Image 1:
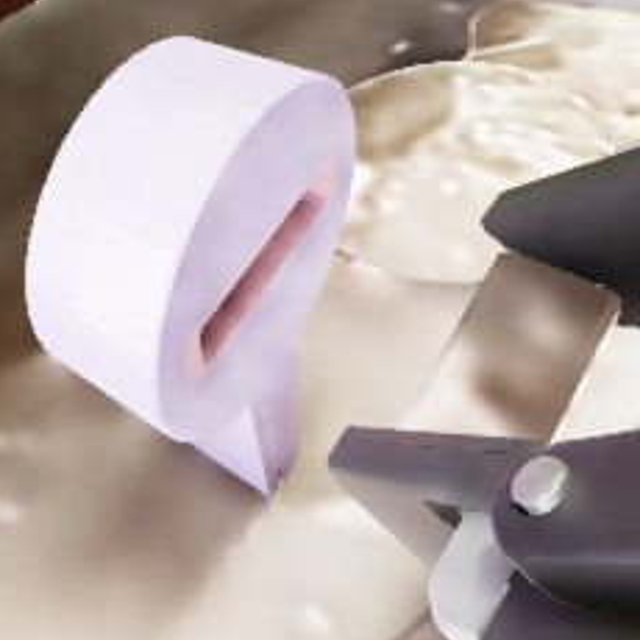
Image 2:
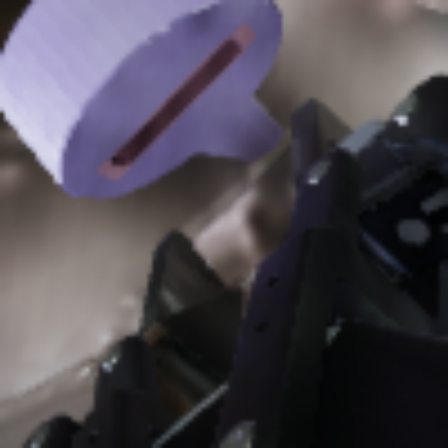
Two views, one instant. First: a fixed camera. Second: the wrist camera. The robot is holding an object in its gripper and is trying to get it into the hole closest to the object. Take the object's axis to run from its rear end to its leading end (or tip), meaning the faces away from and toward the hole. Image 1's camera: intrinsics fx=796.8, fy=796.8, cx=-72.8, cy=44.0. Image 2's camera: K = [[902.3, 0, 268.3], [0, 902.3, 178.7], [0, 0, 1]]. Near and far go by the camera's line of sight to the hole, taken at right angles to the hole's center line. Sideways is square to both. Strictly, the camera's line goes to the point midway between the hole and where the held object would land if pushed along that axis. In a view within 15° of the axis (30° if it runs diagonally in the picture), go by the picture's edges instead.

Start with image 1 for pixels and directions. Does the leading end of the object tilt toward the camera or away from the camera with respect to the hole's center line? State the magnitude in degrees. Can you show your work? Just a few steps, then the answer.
If it were straight, the object would be seen about 81° from end-on
It's seen about 81° from end-on
Its rear end leans 81 - 81 = 0°
Answer: 0°
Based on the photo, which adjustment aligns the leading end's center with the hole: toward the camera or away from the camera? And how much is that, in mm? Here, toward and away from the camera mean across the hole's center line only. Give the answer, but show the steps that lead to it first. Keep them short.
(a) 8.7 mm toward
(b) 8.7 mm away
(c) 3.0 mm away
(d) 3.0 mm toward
Image 1: leading end at [441, 360], hole at [268, 262]
Image 2: leading end at [253, 187], hole at [177, 104]
Let g be the gap along the axis, d the offset away from image 1's camera, and s the offset downward in image 1
s ≈ 2.2 mm
In image 1 it looks 24.9 mm out along the axis: 0.95 g + 0.32 d = 24.9
In image 2 it looks 0.4 mm across the axis (right is positive): 0.68 d - 0.73 s = 0.4
Solving: g = 25.2 mm, d = 3.0 mm
Answer: d
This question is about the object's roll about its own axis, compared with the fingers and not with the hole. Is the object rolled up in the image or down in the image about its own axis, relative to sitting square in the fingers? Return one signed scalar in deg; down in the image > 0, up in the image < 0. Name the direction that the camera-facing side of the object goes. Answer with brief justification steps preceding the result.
Across its leading end, its midline runs from [375, 475] to [501, 257]
Square in the fingers, that would run from [374, 474] to [501, 258]
So it's rolled about 1° down in the image
Answer: 1
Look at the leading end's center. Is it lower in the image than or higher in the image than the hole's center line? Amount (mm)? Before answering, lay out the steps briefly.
Leading end at [441, 360], hole at [268, 262]
Gap along the axis ≈ 25.3 mm
Pushed straight in, it lands at [268, 277]
Its miss has a component of 13.6 px down in the image
Scale that way ≈ 6.21 px/mm
Offset = 13.6 / 6.21 = 2.2 mm
Answer: Lower, 2.2 mm
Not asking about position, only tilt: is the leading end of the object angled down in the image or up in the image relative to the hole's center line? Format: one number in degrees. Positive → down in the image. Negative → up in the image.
-2
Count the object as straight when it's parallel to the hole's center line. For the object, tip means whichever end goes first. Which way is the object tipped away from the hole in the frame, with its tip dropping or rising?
rising
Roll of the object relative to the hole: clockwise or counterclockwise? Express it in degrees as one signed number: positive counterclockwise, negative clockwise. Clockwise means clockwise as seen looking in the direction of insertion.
9
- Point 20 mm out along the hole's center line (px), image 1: [402, 324]
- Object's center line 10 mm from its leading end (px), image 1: [525, 404]
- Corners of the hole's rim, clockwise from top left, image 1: [325, 163], [326, 202], [205, 370], [198, 333]
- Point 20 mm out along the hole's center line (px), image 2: [233, 167]
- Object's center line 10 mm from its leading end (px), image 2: [281, 222]
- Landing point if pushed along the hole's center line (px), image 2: [183, 108]
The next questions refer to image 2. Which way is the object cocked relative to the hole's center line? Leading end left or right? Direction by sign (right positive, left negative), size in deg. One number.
2
